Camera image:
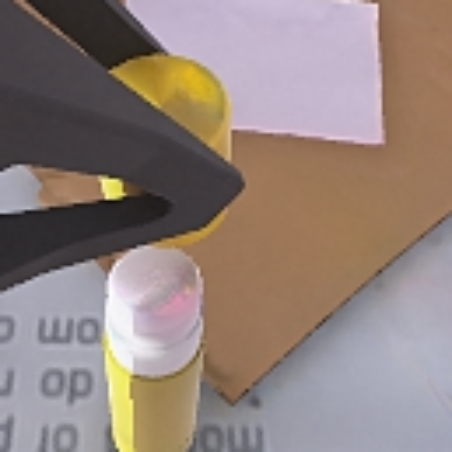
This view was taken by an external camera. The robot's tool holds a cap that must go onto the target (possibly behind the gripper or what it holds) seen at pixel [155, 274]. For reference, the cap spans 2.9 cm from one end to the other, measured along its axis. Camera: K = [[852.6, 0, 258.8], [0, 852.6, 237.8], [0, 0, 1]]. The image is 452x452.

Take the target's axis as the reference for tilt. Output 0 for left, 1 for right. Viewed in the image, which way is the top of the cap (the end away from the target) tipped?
0
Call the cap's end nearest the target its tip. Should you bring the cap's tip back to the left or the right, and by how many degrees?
The left, 4°
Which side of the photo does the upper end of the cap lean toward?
The left.
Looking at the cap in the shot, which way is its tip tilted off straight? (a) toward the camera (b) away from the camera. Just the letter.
b
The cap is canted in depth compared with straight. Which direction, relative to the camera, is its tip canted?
Away from the camera
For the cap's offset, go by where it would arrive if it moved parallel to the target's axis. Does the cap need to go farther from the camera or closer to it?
Closer to the camera, by 10.7 mm.
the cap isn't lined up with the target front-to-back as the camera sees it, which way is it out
back, away from the camera
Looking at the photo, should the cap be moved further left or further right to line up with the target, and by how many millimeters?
Further left, 2.3 mm
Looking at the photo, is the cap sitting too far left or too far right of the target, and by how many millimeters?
Too far right, 2.3 mm
